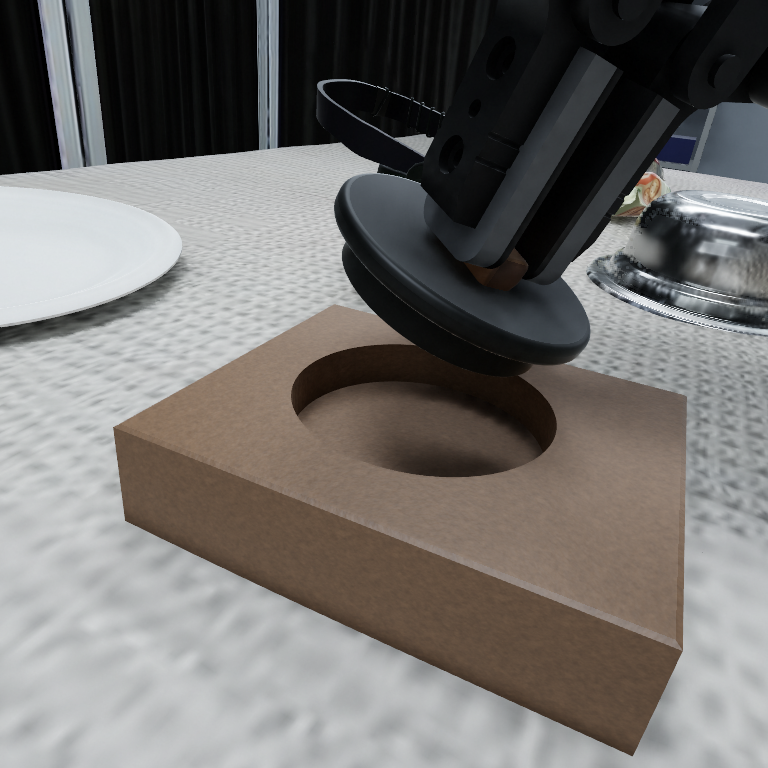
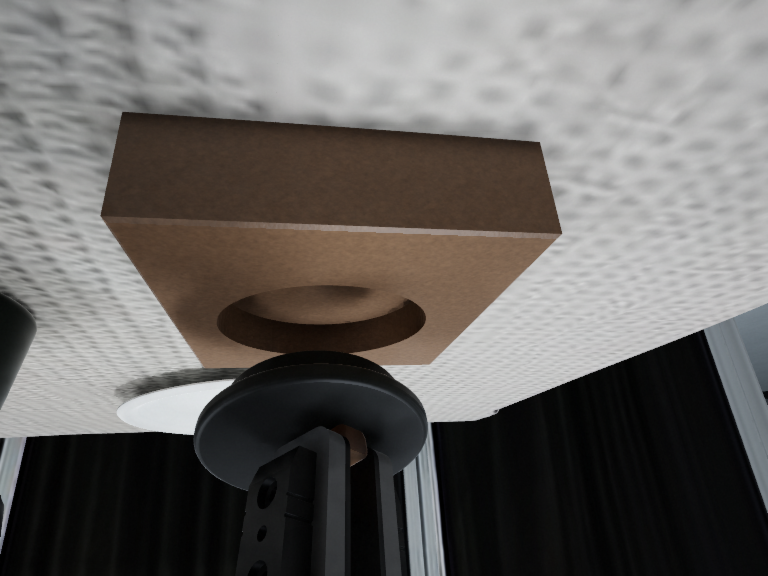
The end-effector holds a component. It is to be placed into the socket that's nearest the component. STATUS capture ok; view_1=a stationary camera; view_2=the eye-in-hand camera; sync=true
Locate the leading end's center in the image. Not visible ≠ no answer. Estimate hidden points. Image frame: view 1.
(441, 300)

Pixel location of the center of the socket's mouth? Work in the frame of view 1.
(423, 398)

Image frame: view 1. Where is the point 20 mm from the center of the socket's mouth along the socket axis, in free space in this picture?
(435, 317)

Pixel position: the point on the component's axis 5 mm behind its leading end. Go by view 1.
(453, 281)

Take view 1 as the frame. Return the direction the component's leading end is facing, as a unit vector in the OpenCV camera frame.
[-0.46, 0.70, 0.54]

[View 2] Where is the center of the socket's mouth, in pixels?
(324, 326)

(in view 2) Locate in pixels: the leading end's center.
(314, 406)

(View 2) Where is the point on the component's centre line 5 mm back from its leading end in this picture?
(314, 421)

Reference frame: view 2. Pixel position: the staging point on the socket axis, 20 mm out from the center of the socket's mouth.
(325, 394)

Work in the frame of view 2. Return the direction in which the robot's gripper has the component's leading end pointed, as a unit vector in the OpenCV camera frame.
[-0.11, -0.67, 0.73]

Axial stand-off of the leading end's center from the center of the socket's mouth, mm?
23.1 mm

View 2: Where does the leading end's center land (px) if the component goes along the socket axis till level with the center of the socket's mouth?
(314, 327)

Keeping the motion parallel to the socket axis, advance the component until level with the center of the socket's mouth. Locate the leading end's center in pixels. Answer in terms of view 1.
(427, 393)

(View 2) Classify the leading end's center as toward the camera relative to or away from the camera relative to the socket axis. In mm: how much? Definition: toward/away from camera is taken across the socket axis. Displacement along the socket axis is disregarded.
0.1 mm toward

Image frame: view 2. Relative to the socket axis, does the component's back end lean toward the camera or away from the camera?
Toward

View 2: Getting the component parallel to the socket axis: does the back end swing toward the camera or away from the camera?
Away

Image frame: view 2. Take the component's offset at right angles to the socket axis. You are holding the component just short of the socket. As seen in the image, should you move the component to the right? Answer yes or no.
Yes
